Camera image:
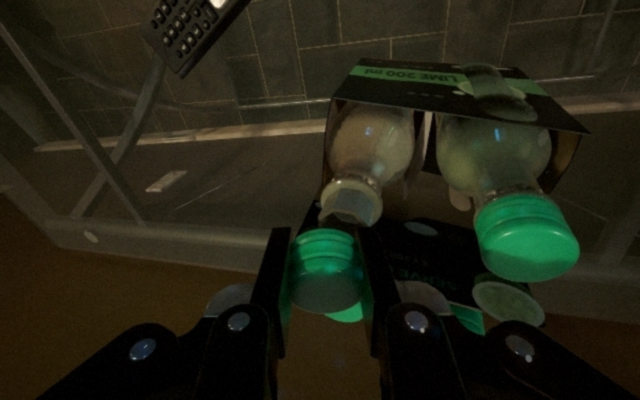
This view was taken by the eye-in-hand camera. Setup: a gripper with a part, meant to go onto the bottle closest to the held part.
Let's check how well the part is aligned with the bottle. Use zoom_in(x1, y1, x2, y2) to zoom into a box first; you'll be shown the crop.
zoom_in(270, 190, 420, 340)
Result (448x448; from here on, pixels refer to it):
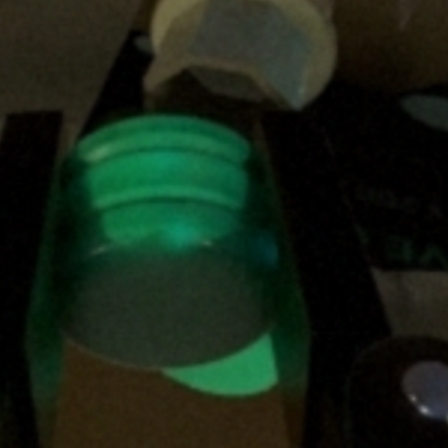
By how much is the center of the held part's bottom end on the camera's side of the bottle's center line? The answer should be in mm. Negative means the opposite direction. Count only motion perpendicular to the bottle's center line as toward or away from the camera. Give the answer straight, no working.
-3
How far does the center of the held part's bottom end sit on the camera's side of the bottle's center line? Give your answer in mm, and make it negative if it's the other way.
-3
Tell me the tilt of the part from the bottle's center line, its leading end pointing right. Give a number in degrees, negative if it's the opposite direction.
-16
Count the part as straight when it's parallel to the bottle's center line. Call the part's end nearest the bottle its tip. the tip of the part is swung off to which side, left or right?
left
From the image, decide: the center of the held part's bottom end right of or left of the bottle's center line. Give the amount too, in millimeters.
Left, 4 mm
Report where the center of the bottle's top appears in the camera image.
[216, 118]
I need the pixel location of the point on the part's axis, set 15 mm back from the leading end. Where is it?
[163, 297]
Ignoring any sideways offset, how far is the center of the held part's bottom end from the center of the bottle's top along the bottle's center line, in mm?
11 mm
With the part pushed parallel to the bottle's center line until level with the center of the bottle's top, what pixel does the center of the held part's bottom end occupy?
[185, 125]
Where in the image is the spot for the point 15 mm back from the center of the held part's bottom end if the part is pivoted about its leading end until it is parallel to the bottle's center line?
[125, 290]
